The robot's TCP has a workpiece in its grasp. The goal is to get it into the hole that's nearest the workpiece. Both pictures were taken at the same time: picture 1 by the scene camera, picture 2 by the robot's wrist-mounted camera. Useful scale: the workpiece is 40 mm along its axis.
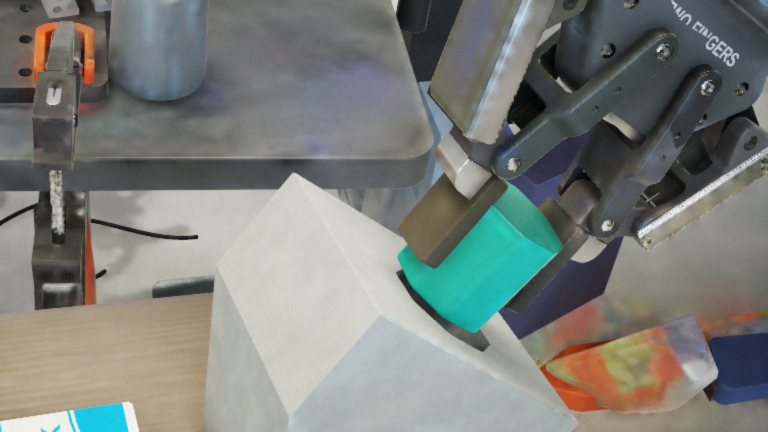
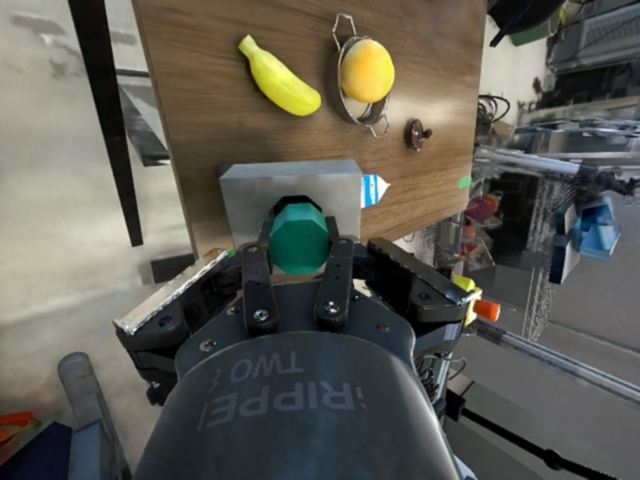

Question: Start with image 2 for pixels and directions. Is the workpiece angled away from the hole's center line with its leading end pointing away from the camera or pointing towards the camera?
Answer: Away
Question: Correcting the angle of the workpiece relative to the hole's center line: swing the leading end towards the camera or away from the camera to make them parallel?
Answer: Towards
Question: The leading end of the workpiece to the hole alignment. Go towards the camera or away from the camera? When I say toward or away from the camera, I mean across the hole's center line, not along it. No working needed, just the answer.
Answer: Towards
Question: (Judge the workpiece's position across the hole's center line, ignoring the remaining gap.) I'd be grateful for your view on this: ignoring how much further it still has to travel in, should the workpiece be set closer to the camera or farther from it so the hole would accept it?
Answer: closer
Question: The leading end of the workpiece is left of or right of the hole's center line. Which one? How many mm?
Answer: Right, 3.5 mm
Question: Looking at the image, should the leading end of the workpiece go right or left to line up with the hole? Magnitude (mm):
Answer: Left, 3.5 mm
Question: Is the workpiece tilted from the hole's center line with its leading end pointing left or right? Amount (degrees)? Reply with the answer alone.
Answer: Left, 1 degree
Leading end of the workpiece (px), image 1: [440, 290]
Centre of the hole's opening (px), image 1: [443, 308]
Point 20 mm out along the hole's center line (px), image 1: [482, 266]
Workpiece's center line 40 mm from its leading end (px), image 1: [520, 209]
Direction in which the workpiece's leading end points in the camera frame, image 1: [-0.65, 0.69, 0.31]
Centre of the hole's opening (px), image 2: [296, 220]
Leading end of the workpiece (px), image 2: [300, 227]
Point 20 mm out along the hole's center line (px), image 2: [294, 232]
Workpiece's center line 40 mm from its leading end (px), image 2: [300, 249]
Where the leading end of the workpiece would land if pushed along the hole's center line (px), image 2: [300, 224]
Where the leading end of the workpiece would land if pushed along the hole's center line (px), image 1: [433, 298]
